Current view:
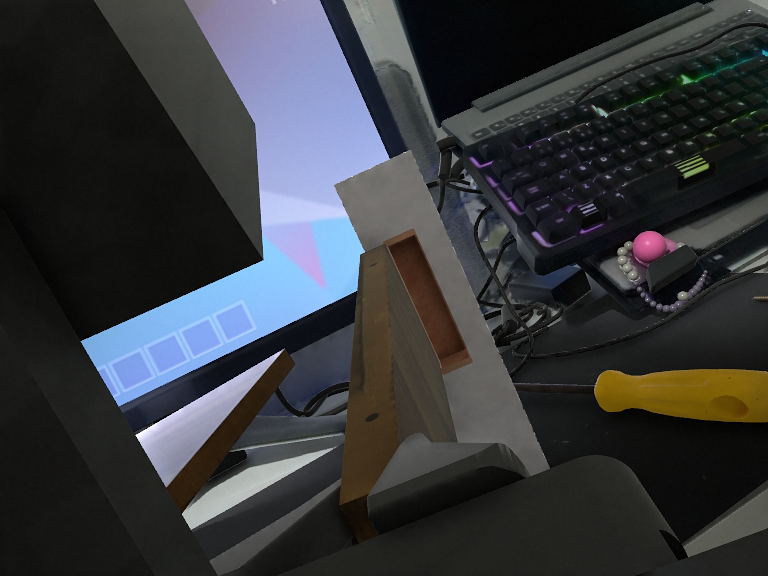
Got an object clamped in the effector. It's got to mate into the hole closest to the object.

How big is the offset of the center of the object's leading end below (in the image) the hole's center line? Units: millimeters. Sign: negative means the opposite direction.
1.2
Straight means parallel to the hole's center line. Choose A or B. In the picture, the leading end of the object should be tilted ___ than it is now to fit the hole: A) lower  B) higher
A
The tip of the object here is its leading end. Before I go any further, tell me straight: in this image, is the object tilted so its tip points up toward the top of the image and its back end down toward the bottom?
Yes
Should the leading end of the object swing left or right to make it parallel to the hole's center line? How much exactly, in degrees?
1° right
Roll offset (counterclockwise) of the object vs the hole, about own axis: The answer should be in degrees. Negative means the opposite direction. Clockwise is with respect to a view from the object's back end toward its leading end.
0
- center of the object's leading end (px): x=400, y=309
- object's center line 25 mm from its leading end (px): x=402, y=326
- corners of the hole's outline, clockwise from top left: x=386, y=247, x=414, y=234, x=469, y=357, x=441, y=369
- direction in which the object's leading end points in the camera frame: [-0.01, -0.28, 0.96]
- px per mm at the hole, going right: 2.0
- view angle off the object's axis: 18°
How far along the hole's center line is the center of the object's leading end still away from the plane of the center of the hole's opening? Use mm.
Hard to tell when looking along the axis: about 0 to 18 mm. A side view would settle it.
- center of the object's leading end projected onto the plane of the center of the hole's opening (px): x=400, y=305
